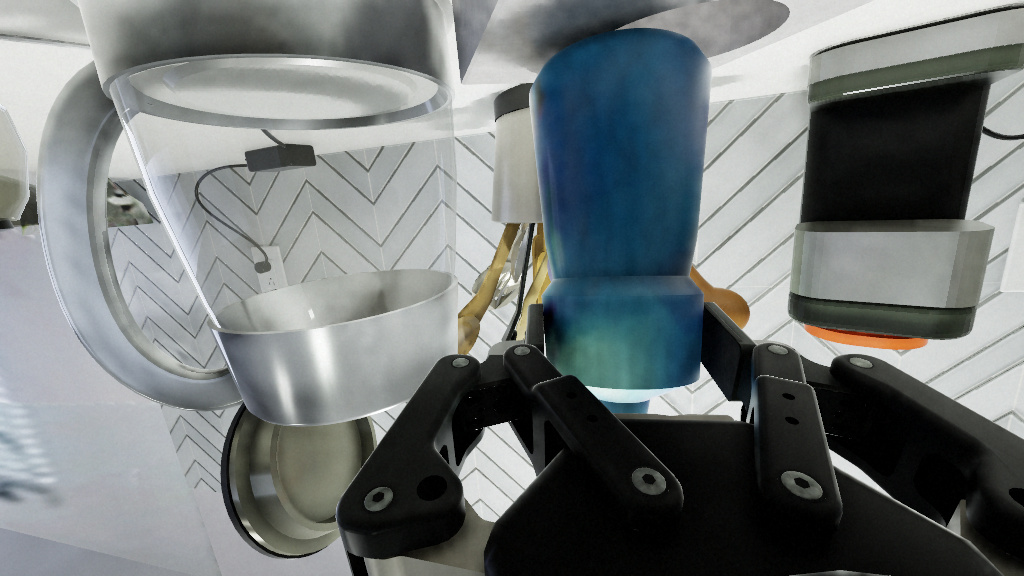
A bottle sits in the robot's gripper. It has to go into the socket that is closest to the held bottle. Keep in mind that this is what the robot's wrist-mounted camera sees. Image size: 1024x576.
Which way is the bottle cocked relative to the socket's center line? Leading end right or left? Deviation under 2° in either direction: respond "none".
none
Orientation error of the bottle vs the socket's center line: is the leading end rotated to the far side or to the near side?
far side
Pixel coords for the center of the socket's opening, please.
(679, 42)
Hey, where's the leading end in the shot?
(615, 80)
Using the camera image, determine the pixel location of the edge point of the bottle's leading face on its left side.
(536, 95)
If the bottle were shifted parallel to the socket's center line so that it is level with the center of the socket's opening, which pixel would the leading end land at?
(614, 50)
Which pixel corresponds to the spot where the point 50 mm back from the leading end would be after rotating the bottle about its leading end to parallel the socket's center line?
(617, 202)
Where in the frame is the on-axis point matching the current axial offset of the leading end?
(678, 72)
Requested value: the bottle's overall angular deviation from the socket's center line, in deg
15°
